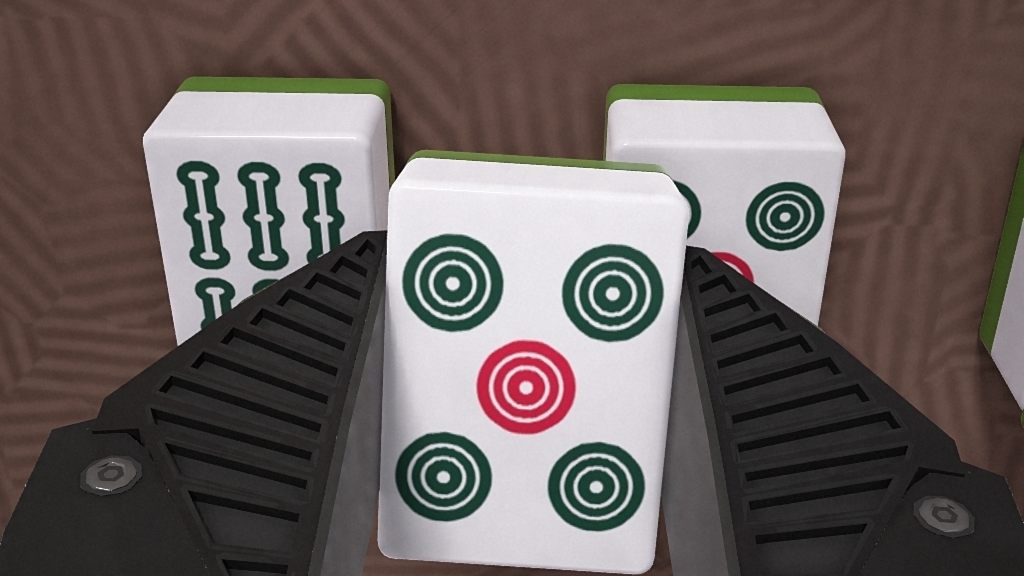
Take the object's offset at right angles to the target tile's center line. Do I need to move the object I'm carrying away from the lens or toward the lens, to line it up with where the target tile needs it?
I need to move it away from the lens.
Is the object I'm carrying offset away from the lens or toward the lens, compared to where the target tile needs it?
It's offset toward the lens.
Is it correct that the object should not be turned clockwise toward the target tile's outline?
Yes
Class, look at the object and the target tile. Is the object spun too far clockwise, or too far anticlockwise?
clockwise
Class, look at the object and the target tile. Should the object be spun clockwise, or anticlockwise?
anticlockwise
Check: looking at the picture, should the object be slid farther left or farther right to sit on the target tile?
Farther right
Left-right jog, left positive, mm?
-28.7 mm
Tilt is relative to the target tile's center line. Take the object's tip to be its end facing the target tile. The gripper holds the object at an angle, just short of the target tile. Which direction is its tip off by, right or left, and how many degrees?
Left, 3 degrees
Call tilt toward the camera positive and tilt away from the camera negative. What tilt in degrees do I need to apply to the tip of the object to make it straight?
+15°
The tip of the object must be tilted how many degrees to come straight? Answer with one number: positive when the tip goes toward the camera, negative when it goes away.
+15°
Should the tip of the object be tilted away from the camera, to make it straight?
No
